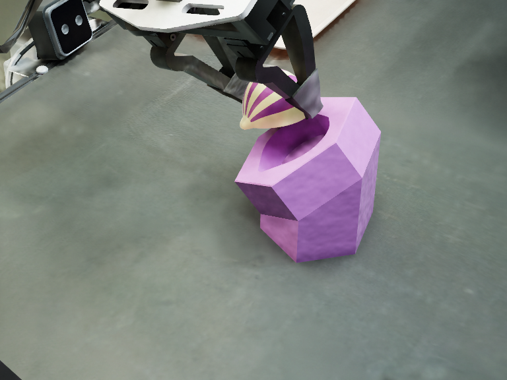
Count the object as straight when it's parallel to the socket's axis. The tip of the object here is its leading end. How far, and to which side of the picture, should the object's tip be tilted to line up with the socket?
19.1° to the right
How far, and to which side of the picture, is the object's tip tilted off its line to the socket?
19.1° to the left
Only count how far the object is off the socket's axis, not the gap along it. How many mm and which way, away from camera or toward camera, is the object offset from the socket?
30.3 mm away from the camera.
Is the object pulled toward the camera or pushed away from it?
pushed
